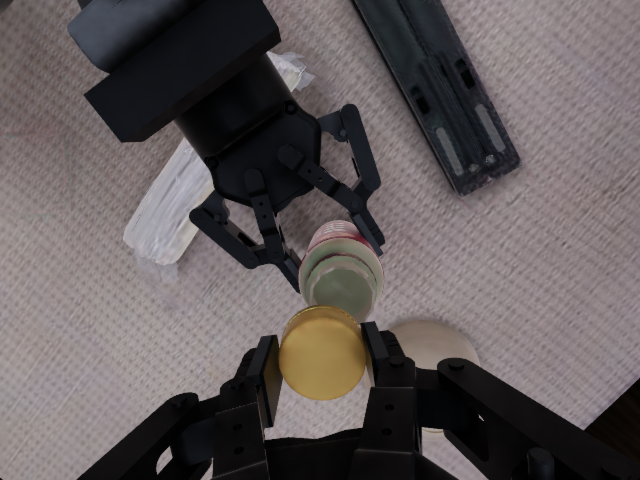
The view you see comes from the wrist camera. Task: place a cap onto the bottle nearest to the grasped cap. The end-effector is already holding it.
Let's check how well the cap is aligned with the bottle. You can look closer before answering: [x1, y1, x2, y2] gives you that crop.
[250, 250, 440, 440]
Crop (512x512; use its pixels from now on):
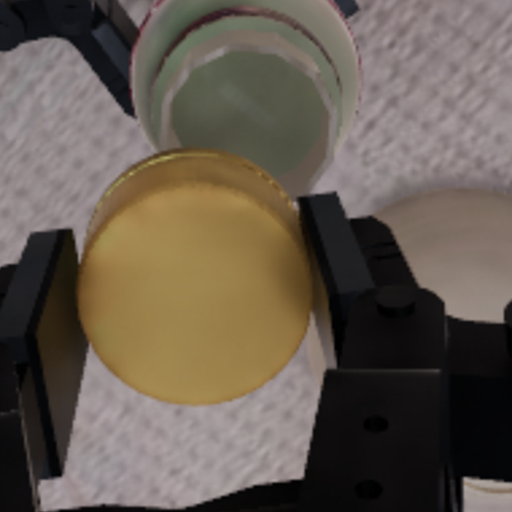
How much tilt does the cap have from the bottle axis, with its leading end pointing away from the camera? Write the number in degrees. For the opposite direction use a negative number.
1
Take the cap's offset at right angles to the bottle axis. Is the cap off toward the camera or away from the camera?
away from the camera
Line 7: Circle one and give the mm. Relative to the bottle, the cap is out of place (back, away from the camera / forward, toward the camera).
Back, away from the camera, 19.3 mm
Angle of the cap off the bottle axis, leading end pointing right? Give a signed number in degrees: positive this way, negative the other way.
-2
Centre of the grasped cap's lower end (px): (195, 252)
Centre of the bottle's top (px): (248, 131)
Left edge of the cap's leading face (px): (84, 251)
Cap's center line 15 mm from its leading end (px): (195, 291)
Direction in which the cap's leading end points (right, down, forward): [0.01, -0.14, 0.99]
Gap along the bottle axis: 11.3 mm
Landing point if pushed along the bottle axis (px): (197, 227)
